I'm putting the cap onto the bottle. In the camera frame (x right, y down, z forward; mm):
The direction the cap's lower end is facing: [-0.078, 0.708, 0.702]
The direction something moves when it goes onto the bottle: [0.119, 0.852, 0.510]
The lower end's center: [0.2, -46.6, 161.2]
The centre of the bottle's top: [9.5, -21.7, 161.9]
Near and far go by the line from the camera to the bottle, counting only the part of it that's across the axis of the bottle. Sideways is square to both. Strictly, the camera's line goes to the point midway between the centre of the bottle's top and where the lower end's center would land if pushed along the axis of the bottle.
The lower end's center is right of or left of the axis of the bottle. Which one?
Left
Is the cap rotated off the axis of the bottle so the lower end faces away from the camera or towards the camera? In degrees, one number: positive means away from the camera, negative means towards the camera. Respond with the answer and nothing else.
14
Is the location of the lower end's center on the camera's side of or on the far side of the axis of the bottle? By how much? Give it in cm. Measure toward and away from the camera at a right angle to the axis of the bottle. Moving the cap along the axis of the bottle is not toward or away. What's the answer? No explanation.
1.23 cm to the far side
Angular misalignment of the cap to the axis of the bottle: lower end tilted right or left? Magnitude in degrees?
11° left
